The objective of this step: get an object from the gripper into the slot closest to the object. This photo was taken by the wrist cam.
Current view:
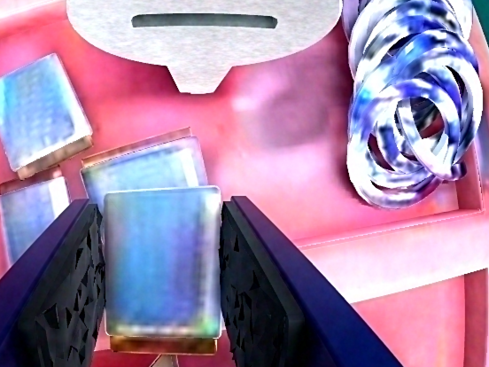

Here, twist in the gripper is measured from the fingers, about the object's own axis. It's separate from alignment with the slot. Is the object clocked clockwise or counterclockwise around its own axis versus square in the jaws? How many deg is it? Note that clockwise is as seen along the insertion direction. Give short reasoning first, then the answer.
Across its leading end, its midline runs from (105, 187) to (220, 185)
Square in the fingers, that would run from (104, 187) to (220, 185)
So it's rolled about 2° counterclockwise
So: 2° counterclockwise
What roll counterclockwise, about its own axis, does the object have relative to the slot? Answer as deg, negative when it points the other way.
-1
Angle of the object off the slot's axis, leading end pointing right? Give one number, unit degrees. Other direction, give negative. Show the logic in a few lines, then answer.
Leading end at (162, 185)
30 mm back along its center line: (164, 312)
If it were straight, that would be at (163, 312)
The difference has a component of 0.7 px right
At about 4.18 px/mm, that's 0.7 / 4.18 = 0.2 mm
Its tail end leans asin(0.2 / 30) = 0° that way
So: 0
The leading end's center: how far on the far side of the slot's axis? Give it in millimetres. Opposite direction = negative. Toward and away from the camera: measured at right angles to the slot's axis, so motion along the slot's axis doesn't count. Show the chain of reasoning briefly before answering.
Leading end at (162, 185), slot at (205, 19)
Gap along the axis ≈ 33.4 mm
Pushed straight in, it lands at (161, 53)
Its miss has a component of 33.3 px away from the camera
Scale that way ≈ 1.89 px/mm
Offset = 33.3 / 1.89 = 17.6 mm
So: 17.6
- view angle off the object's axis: 85°
